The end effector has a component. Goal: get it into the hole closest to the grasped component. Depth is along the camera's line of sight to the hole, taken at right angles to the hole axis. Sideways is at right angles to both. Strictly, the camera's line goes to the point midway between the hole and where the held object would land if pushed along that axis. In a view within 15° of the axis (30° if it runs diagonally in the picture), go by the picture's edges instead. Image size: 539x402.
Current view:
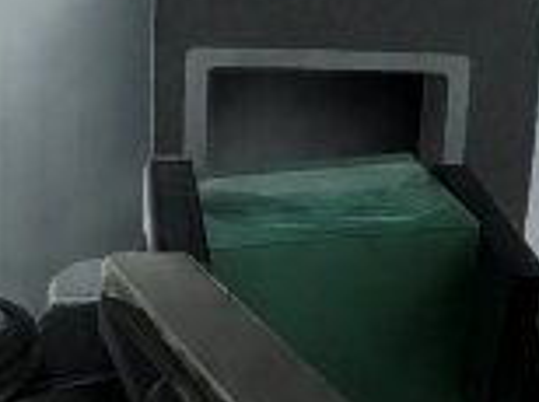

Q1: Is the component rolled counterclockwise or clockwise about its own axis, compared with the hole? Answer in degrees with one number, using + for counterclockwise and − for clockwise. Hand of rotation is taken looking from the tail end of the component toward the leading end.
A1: 5

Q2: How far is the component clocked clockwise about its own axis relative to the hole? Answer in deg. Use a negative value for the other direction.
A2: -5

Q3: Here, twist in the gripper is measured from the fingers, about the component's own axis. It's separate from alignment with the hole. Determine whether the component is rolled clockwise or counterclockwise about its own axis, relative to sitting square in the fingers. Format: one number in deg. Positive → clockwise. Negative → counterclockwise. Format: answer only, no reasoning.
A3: -6

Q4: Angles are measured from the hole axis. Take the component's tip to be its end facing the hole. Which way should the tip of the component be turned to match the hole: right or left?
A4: Right

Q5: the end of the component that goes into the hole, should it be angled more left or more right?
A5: right

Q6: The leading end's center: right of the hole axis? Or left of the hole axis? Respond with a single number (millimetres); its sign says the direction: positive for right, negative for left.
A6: -10.1

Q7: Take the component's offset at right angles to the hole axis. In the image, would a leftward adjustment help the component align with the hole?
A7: No

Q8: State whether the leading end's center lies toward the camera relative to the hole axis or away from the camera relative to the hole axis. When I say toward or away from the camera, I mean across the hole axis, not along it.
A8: Away

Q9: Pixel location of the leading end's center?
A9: (298, 255)

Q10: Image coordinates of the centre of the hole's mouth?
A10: (325, 171)

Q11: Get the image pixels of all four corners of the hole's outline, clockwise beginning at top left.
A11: (207, 66), (449, 72), (432, 271), (200, 268)

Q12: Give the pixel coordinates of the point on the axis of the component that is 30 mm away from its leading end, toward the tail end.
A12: (334, 330)

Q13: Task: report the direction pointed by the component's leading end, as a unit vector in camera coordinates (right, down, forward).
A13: [0.04, -0.28, 0.96]

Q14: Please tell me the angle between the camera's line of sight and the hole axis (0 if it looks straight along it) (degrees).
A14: 18 degrees

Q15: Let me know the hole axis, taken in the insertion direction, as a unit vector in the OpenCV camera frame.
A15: [0.08, -0.29, 0.96]

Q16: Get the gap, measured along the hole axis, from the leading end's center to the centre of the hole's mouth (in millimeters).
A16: 24.0 mm

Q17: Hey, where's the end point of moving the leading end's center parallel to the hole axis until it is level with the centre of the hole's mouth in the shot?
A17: (280, 210)
